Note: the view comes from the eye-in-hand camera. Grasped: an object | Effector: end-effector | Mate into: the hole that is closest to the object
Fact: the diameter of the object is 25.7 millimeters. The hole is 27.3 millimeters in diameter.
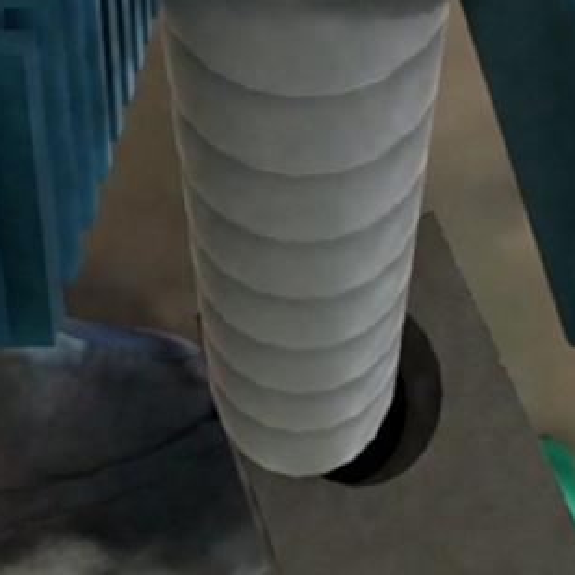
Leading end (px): [303, 377]
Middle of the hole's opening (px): [359, 385]
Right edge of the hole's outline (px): [443, 386]
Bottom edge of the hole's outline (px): [359, 487]
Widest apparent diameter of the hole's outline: 192 px
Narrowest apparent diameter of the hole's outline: 167 px
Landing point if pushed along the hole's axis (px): [294, 389]

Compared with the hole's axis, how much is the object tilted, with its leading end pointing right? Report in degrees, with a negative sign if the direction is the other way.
4

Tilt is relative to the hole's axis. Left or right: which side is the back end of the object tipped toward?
Left

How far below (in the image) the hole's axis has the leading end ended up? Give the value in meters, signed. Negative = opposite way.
0.001

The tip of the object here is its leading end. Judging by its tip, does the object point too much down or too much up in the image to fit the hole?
down

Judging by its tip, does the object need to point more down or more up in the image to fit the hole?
up
